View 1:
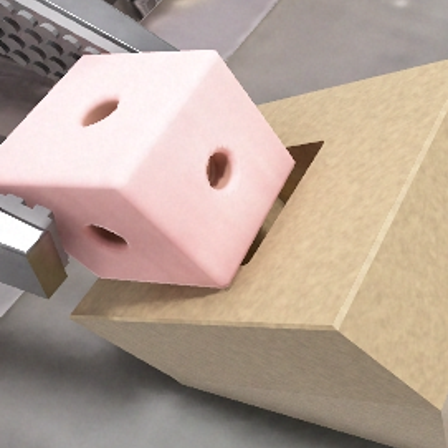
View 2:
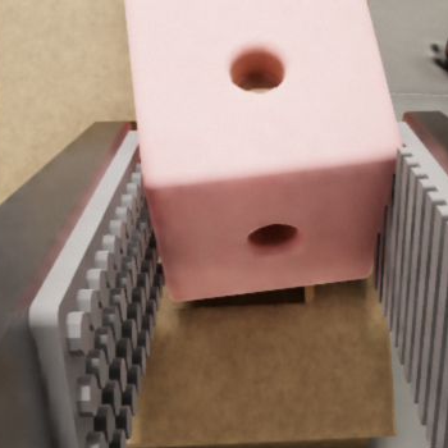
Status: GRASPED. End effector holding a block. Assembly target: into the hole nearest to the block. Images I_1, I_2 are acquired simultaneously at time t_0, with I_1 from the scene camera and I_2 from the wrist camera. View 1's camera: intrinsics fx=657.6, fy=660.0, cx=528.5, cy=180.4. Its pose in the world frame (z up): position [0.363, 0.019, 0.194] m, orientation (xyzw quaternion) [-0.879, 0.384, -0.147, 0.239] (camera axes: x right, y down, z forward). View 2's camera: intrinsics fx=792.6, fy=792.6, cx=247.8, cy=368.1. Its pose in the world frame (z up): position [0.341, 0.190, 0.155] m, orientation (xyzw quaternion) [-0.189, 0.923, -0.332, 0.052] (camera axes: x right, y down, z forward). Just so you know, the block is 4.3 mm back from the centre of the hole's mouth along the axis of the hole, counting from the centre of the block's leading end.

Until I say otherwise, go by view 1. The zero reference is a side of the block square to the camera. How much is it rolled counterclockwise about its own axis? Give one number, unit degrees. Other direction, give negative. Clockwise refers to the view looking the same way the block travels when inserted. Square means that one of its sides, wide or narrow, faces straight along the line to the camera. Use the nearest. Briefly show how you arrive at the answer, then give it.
Across its leading end, its midline runs from x=162, y=285 to x=238, y=161
Square to the camera, that would run from x=135, y=272 to x=264, y=170
So it's rolled about 31° counterclockwise
Final answer: 31

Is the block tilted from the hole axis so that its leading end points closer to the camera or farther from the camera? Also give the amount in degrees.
15 deg farther

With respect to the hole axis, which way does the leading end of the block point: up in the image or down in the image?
down

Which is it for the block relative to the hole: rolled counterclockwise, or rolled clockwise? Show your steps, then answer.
Across its leading end, its midline runs from x=162, y=285 to x=238, y=161
Matched to the hole, that would run from x=156, y=284 to x=243, y=161
So it's rolled about 5° counterclockwise
Final answer: counterclockwise

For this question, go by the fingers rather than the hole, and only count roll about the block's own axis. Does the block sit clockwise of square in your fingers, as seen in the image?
No

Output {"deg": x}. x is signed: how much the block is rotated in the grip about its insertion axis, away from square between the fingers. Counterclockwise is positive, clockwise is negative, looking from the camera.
{"deg": 7}
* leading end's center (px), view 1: x=202, y=219
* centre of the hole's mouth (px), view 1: x=240, y=204
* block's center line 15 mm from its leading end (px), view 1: x=153, y=168
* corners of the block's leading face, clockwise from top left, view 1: x=180, y=160, x=299, y=162, x=229, y=291, x=98, y=280
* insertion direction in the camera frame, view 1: [0.46, 0.64, 0.62]
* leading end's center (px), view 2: x=257, y=206
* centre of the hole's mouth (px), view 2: x=212, y=211
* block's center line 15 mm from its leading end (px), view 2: x=257, y=144
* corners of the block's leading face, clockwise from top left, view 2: x=152, y=138, x=336, y=116, x=372, y=279, x=170, y=305
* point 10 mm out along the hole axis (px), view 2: x=209, y=191
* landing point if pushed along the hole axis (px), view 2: x=257, y=214
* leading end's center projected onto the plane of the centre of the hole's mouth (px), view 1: x=219, y=232

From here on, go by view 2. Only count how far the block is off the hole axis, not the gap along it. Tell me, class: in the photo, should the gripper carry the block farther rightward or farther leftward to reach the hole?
It should carry it farther leftward.

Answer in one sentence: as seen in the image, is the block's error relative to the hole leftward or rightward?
Its error is rightward.
